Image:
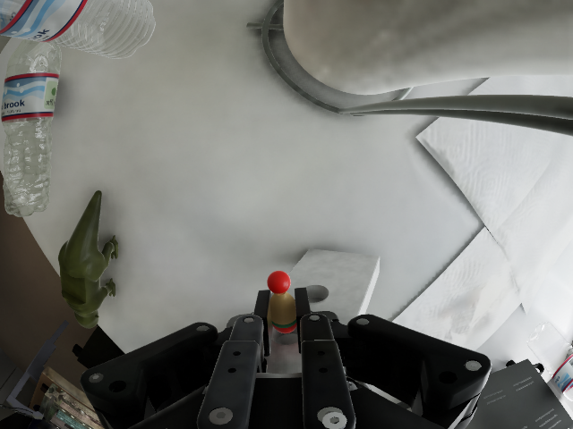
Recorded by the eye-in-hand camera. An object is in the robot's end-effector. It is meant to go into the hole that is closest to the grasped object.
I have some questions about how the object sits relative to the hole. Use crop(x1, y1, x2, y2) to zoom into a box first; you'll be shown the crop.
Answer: crop(210, 260, 340, 390)
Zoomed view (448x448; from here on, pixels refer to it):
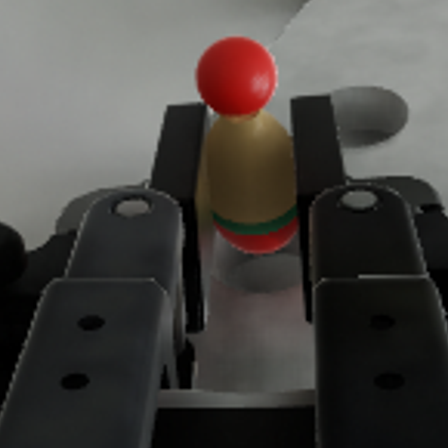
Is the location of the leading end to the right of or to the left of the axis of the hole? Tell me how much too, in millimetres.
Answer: 0 mm
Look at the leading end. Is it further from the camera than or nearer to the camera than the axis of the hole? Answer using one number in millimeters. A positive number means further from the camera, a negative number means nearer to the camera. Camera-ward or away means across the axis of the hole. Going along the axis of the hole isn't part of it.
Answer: 0
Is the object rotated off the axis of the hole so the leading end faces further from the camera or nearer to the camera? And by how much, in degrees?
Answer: further, 9°
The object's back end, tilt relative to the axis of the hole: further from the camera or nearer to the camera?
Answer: nearer
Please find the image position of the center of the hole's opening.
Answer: (267, 249)
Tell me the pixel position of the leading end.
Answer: (260, 226)
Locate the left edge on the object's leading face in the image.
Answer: (221, 232)
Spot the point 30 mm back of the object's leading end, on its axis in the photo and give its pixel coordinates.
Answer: (239, 101)
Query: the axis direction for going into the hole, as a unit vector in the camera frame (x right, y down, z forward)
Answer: [0.12, 0.93, 0.34]
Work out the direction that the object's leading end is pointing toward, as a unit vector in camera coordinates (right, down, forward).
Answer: [0.10, 0.87, 0.48]
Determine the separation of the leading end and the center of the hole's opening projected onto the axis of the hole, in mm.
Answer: 6 mm
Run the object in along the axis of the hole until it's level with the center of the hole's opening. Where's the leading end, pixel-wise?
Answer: (264, 250)
